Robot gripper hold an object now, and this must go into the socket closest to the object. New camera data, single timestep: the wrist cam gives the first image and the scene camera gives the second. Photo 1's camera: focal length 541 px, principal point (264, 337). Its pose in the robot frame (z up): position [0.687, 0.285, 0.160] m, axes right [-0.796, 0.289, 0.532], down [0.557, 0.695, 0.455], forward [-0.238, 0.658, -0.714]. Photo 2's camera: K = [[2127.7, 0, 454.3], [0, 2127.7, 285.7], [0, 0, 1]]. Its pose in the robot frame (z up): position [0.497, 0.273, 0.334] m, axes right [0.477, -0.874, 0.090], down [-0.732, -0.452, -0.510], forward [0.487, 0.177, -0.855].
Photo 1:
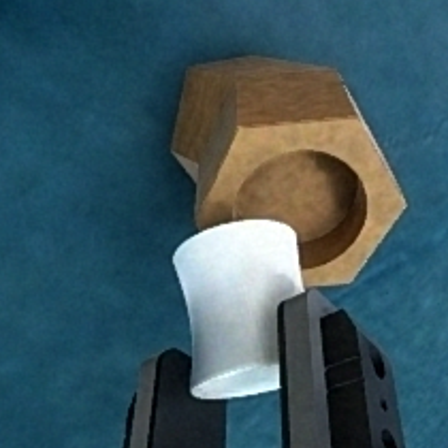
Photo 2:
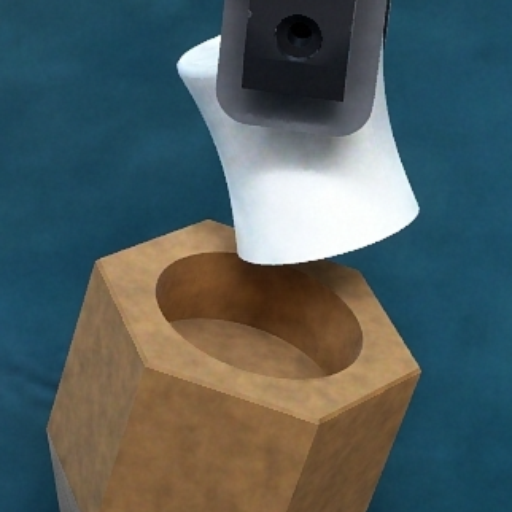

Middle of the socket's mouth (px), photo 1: (300, 215)
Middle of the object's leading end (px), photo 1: (235, 251)
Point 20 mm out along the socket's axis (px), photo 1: (310, 263)
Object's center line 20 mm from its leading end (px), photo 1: (253, 334)
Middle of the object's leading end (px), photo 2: (328, 229)
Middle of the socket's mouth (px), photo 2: (260, 313)
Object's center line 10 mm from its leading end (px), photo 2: (312, 167)
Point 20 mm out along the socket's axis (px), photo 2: (299, 201)
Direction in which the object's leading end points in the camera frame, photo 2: [0.22, 0.92, 0.31]
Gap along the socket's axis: 8.8 mm
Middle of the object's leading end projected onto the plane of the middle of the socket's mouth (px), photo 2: (311, 276)
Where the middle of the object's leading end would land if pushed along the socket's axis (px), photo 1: (234, 230)
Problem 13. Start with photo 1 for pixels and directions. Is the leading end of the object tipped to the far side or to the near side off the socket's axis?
Near side
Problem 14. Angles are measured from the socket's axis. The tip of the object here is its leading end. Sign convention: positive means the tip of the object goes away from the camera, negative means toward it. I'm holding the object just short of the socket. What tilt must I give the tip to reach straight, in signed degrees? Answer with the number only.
33
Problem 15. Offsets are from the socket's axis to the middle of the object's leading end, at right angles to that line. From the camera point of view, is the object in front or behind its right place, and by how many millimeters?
Behind, 2.2 mm
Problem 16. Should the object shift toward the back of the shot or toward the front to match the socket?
Toward the front
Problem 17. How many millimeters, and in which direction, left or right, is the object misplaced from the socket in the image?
15.9 mm, left
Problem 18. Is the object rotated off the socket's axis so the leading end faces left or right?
Left
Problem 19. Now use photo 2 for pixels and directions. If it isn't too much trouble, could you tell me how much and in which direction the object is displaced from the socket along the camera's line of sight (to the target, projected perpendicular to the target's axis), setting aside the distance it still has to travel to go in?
15.2 mm away from the camera
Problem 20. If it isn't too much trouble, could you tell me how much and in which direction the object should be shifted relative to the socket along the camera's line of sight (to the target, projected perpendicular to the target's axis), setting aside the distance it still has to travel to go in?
15.2 mm toward the camera
